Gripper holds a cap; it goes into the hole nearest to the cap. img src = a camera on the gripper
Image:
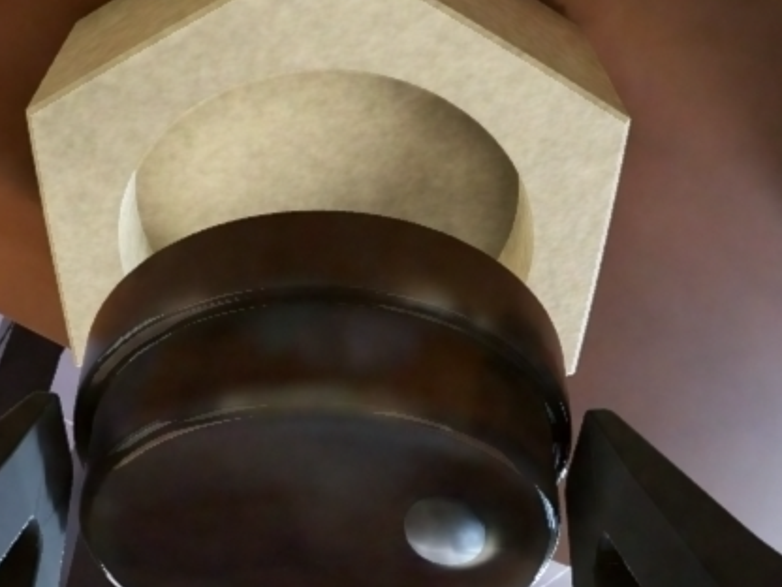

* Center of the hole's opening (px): (326, 257)
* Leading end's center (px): (323, 400)
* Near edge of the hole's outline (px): (328, 68)
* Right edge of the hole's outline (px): (532, 260)
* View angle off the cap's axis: 49 degrees
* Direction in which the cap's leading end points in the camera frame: [0.04, -0.61, 0.79]
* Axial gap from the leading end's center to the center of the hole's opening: 0.0299 m
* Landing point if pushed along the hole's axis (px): (325, 258)
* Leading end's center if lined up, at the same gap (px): (323, 399)

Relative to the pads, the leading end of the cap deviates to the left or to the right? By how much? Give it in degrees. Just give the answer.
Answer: 0 degrees

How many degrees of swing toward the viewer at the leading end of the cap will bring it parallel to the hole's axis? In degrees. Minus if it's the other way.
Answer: -3
